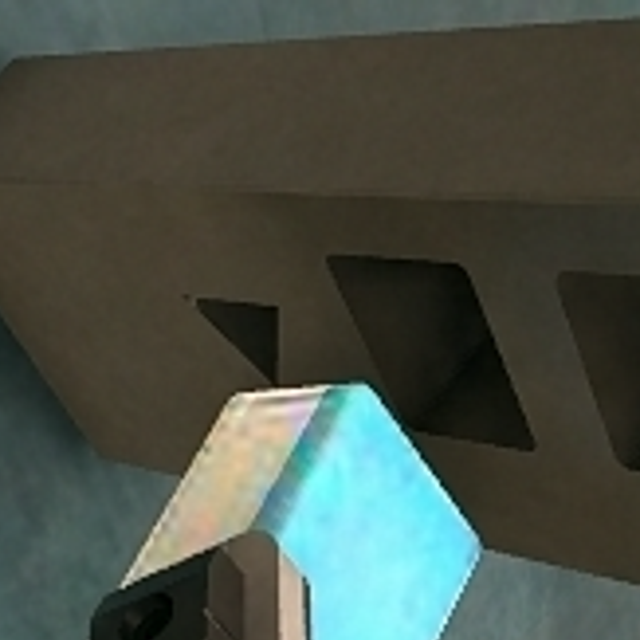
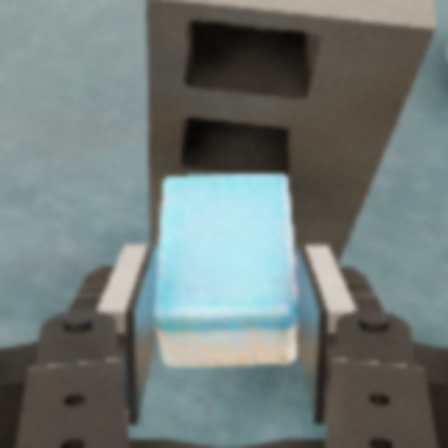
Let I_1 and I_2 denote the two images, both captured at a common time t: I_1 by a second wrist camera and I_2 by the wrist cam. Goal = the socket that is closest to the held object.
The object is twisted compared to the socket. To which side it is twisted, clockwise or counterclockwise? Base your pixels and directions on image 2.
Counterclockwise
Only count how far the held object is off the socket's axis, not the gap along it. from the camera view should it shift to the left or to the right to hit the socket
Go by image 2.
to the right
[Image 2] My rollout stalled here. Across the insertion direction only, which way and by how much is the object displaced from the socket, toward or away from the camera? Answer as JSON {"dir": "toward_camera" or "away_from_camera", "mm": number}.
{"dir": "toward_camera", "mm": 4}
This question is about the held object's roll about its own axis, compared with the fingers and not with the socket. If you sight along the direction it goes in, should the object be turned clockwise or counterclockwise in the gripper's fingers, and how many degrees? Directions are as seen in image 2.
Clockwise, 3 degrees
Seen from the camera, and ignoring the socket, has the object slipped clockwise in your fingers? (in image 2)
No
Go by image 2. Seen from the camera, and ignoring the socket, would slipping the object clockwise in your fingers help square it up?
Yes
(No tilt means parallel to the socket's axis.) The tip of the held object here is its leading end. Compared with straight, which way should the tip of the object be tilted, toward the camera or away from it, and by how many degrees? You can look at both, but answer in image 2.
Toward the camera, 7°
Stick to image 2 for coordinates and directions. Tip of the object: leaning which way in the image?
Left
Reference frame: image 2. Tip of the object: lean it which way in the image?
Right
